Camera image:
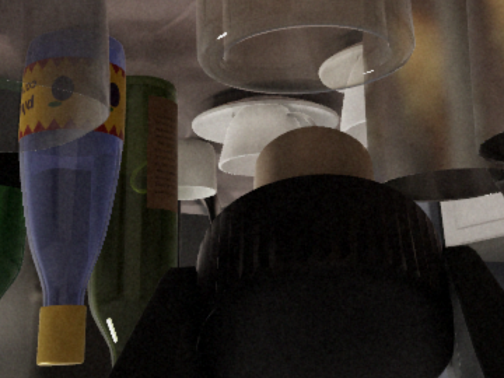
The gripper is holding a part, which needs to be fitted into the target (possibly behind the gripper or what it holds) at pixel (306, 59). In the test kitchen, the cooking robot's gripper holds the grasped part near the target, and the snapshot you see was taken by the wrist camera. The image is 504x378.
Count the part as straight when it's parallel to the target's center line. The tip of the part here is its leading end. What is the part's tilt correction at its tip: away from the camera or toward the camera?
The tip needs 31.6° toward the camera.
